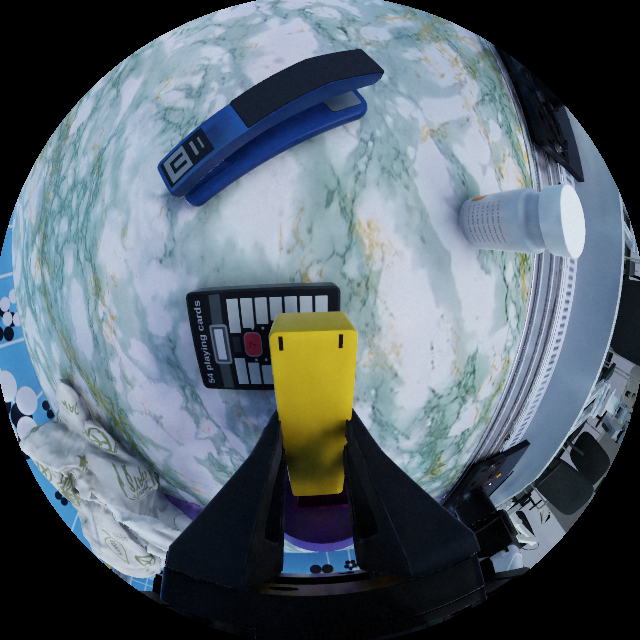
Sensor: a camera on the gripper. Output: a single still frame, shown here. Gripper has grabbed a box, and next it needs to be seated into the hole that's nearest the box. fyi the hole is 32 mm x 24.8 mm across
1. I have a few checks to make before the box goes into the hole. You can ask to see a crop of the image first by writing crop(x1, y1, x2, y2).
crop(210, 320, 460, 570)
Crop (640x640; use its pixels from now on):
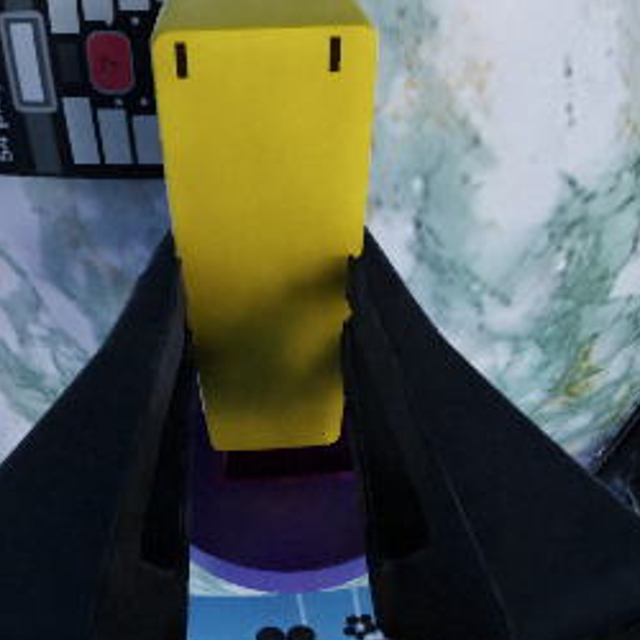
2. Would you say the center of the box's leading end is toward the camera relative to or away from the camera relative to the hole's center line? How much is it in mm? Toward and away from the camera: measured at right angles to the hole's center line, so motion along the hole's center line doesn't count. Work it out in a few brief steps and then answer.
Leading end at x=272, y=413, hole at x=288, y=434
Gap along the axis ≈ 6.1 mm
Pushed straight in, it lands at x=273, y=425
Its miss has a component of 9.5 px away from the camera
Scale that way ≈ 3.23 px/mm
Offset = 9.5 / 3.23 = 2.9 mm
=> Away, 2.9 mm
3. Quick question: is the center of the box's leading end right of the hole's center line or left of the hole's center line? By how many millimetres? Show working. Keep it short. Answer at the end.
Leading end at x=272, y=413, hole at x=288, y=434
Gap along the axis ≈ 6.1 mm
Pushed straight in, it lands at x=273, y=425
Its miss has a component of 15.3 px left
Scale that way ≈ 4.1 px/mm
Offset = 15.3 / 4.1 = 3.7 mm
=> Left, 3.7 mm
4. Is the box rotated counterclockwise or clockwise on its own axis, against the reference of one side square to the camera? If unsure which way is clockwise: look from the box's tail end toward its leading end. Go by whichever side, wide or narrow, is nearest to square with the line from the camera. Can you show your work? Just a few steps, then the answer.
Across its leading end, its midline runs from x=212, y=415 to x=332, y=408
Square to the camera, that would run from x=212, y=413 to x=332, y=410
So it's rolled about 3° counterclockwise
=> Counterclockwise
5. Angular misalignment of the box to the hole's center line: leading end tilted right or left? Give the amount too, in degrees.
0 deg
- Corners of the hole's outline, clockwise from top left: x=222, y=398, x=346, y=390, x=361, y=469, x=222, y=479
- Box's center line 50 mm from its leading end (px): x=268, y=278
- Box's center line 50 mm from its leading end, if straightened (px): x=266, y=275
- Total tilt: 1 deg
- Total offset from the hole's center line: 4.8 mm
